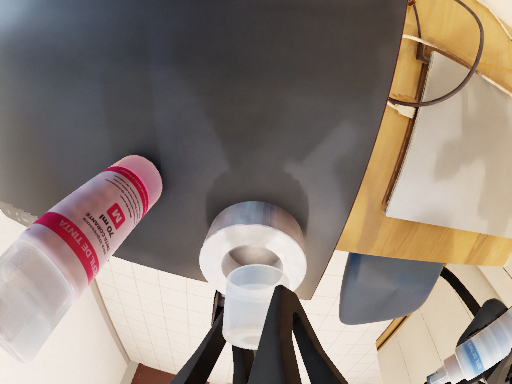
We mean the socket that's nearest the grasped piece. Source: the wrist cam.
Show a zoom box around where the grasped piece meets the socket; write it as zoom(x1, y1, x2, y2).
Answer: zoom(160, 190, 350, 380)
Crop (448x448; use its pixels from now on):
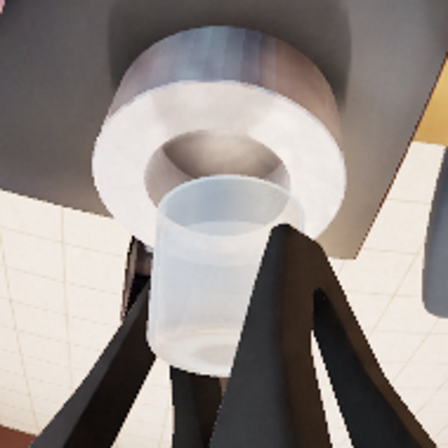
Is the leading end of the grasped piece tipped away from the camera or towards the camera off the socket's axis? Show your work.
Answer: If it were straight, the grasped piece would be seen about 46° from end-on
It's seen about 56° from end-on
Its tail end leans 56 - 46 = 10° away from the camera, so its leading end points towards the camera
Answer: towards
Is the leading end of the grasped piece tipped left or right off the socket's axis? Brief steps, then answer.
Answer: Leading end at (230, 219)
30 mm back along its center line: (227, 333)
If it were straight, that would be at (219, 321)
The difference has a component of 9.6 px right
At about 4.88 px/mm, that's 9.6 / 4.88 = 2.0 mm
Its tail end leans asin(2.0 / 30) = 4° that way, so its leading end points left
Answer: left
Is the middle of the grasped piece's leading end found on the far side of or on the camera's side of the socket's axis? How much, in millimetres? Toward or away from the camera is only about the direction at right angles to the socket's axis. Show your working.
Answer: Leading end at (230, 219), socket at (217, 187)
Gap along the axis ≈ 14.6 mm
Pushed straight in, it lands at (234, 178)
Its miss has a component of 10.5 px towards the camera
Scale that way ≈ 2.78 px/mm
Offset = 10.5 / 2.78 = 3.8 mm
Answer: camera's side, 3.8 mm
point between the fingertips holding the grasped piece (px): (232, 260)
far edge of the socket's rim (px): (211, 235)
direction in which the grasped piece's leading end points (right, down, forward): [0.03, -0.58, 0.81]
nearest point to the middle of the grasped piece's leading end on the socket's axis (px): (211, 227)
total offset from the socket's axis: 5.7 mm
